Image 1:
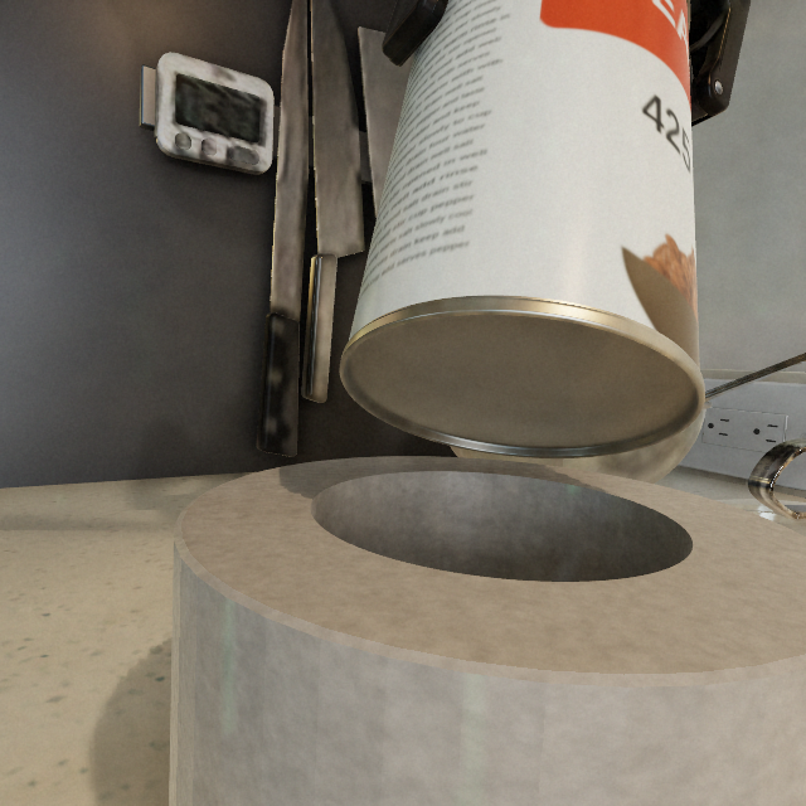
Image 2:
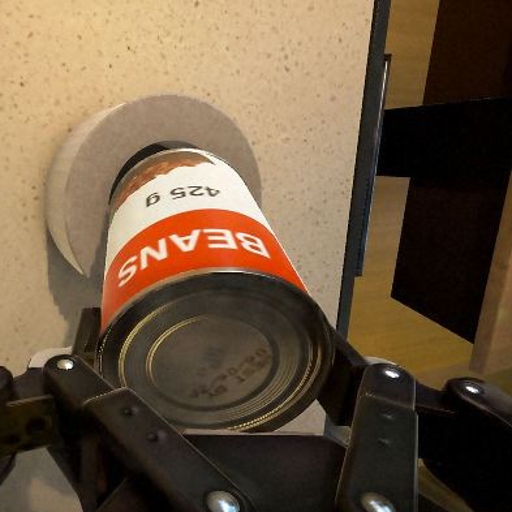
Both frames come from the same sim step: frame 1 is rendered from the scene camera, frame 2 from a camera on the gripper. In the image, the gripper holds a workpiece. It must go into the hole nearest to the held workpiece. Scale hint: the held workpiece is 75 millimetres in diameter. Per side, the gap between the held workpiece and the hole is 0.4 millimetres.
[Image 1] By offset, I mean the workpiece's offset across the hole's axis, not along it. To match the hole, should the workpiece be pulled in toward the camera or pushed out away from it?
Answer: Pulled in
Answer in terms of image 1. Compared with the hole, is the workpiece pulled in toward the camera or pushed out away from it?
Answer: Pushed out
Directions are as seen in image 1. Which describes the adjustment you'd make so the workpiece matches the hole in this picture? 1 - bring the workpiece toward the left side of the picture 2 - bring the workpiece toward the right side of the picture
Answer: 1
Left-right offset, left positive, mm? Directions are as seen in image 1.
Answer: -2.2 mm
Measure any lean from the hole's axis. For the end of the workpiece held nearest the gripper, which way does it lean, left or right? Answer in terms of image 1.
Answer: right
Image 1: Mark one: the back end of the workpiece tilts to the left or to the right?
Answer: right
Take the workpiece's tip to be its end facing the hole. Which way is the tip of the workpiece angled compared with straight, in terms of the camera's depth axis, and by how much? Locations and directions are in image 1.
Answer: Toward the camera, 27°
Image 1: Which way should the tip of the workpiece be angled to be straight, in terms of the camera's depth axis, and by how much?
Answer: Away from the camera, 27°
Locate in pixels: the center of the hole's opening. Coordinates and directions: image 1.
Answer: (491, 508)
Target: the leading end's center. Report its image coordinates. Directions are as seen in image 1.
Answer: (508, 405)
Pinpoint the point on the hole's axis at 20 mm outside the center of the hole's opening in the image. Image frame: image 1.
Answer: (497, 415)
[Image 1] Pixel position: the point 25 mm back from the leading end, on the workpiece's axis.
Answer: (518, 307)
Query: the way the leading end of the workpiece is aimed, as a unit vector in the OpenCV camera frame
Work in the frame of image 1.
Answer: [-0.16, 0.92, -0.36]
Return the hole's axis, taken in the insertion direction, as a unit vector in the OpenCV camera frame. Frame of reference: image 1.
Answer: [-0.05, 1.00, 0.08]
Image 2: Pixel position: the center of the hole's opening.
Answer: (171, 209)
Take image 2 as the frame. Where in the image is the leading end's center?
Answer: (180, 219)
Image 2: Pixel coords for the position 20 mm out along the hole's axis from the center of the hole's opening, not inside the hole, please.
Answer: (187, 213)
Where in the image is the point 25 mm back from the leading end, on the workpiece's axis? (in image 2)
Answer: (184, 241)
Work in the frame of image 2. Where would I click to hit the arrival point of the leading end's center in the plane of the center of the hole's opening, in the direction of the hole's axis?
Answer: (163, 214)
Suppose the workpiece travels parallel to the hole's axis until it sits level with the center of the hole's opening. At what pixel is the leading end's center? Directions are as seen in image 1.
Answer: (502, 503)
